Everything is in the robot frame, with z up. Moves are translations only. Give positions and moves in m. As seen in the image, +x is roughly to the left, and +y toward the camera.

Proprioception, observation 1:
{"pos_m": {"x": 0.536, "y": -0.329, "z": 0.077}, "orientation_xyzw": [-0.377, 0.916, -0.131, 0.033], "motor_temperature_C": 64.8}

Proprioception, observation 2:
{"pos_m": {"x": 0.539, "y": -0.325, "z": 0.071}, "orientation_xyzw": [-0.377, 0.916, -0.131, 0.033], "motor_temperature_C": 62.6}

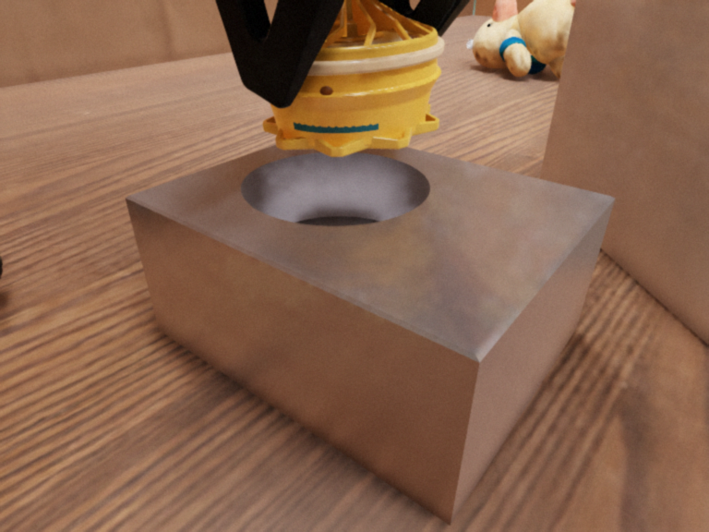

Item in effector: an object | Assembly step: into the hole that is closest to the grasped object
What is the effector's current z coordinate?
0.071

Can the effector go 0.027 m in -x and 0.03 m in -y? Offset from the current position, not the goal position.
{"x": -0.027, "y": -0.030, "z": 0.000}

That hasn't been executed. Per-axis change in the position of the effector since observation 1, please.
{"x": 0.003, "y": 0.004, "z": -0.006}

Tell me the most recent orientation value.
[-0.377, 0.916, -0.131, 0.033]
